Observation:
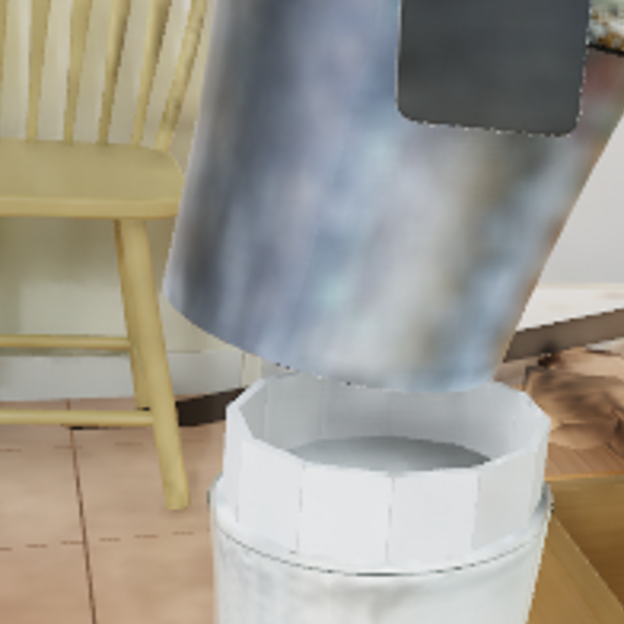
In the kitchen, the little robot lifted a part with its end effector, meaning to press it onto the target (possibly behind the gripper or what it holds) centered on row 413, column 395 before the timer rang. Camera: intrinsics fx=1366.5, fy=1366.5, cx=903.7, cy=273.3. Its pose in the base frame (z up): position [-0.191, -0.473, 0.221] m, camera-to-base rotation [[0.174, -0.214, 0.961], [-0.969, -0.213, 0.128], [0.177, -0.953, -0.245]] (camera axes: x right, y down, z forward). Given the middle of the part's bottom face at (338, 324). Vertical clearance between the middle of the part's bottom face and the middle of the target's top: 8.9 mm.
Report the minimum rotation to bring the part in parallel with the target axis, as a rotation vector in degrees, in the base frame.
[-10, -7, 0]

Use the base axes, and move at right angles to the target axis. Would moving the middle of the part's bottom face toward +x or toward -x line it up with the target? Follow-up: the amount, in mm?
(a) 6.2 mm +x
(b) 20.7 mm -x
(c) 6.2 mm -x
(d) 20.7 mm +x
c

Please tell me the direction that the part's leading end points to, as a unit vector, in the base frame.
[-0.12, 0.18, -0.98]

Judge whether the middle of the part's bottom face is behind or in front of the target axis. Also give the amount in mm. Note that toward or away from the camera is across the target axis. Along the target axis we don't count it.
behind, 12.2 mm

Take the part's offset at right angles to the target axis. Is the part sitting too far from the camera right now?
Yes

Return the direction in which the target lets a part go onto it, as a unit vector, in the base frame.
[0.00, 0.00, -1.00]

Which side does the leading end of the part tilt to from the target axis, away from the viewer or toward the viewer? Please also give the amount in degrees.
toward, 1°

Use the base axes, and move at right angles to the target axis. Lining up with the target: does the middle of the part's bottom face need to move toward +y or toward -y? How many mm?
-y, 13.7 mm

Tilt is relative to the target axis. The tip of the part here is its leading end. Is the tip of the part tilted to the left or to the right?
The tip is tilted to the left.

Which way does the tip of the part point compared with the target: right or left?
Left
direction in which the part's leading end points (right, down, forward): [-0.37, 0.92, 0.15]
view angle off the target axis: 68°
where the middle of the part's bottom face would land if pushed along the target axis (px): (333, 380)
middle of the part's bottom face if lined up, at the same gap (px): (401, 356)
